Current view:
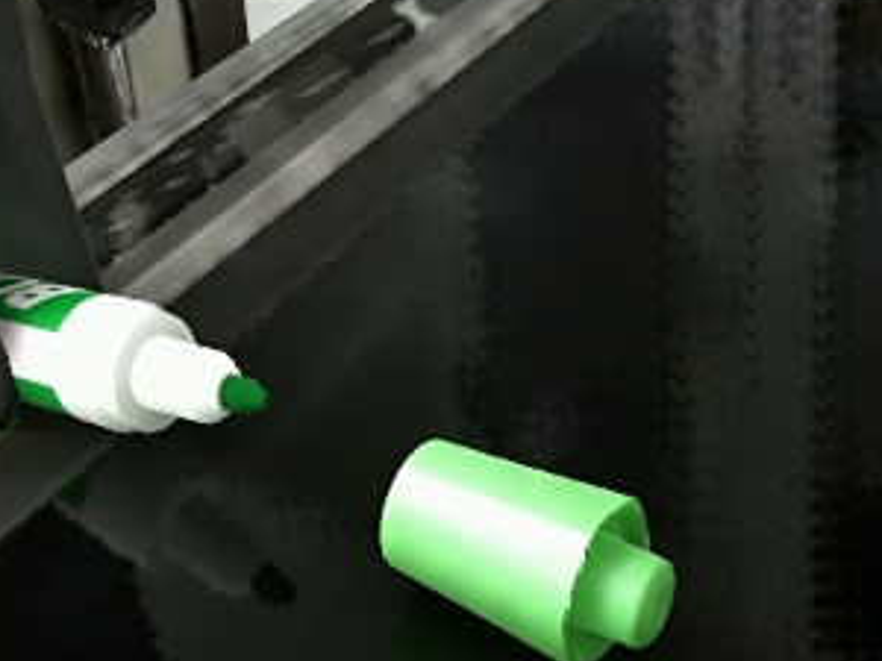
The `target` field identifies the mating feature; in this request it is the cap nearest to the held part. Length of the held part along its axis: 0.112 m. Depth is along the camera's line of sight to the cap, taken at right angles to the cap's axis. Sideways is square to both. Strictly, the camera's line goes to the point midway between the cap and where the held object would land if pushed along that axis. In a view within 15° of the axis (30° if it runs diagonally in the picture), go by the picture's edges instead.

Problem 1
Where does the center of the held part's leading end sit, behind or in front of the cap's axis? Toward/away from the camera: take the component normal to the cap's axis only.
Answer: in front

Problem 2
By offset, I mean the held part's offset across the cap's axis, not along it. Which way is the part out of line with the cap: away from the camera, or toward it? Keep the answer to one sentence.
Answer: It is out of line toward the camera.

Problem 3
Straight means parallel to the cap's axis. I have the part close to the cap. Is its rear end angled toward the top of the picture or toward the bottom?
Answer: Bottom

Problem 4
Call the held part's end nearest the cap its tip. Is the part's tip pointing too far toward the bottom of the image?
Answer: No

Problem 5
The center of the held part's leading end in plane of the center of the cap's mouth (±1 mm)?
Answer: no
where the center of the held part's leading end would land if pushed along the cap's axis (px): (408, 459)

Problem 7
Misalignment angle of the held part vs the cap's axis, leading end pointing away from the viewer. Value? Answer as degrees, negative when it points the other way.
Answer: -9

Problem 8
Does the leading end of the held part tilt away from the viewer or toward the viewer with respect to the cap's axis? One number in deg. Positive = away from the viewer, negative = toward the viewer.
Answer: -9
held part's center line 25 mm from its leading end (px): (125, 364)
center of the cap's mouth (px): (418, 503)
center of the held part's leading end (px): (267, 401)
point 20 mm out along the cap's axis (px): (277, 442)
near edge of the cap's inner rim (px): (391, 493)
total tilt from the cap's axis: 11°
